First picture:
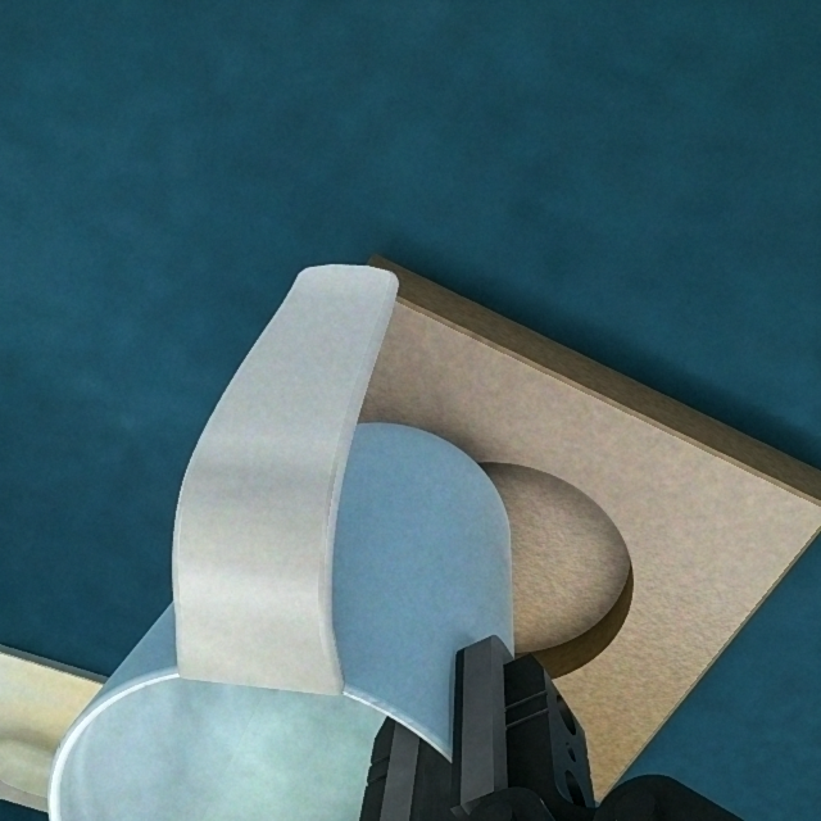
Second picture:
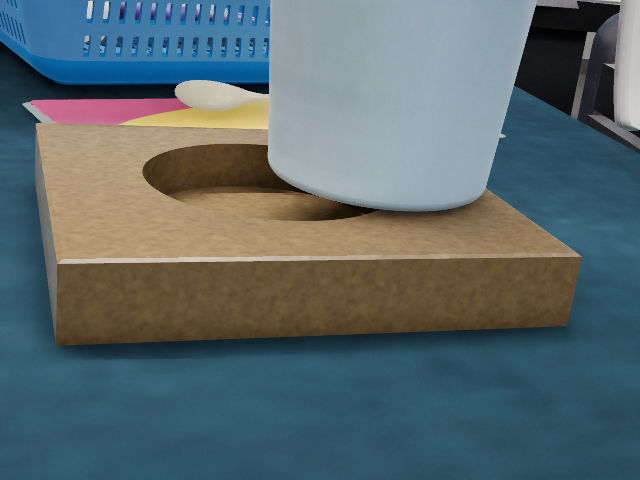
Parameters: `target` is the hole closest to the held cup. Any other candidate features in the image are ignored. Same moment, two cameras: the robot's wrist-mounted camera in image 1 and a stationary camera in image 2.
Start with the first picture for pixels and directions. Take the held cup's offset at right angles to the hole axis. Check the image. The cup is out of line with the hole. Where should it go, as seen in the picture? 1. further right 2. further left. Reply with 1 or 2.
1
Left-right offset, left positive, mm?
30.1 mm
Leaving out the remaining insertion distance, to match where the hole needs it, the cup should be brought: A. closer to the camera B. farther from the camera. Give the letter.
B
